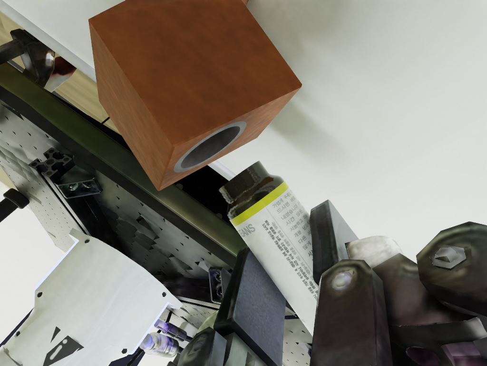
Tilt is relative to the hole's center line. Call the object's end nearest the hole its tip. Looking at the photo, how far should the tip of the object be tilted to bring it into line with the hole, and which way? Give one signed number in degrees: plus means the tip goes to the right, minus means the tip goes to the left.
2°
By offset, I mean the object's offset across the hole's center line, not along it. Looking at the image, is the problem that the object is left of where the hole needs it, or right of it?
It's right of it.
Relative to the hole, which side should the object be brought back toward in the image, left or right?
Left
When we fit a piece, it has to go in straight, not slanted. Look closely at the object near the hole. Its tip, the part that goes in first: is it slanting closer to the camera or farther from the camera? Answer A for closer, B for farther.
A
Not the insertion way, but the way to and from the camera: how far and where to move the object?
2.8 mm farther from the camera
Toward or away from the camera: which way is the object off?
Toward the camera
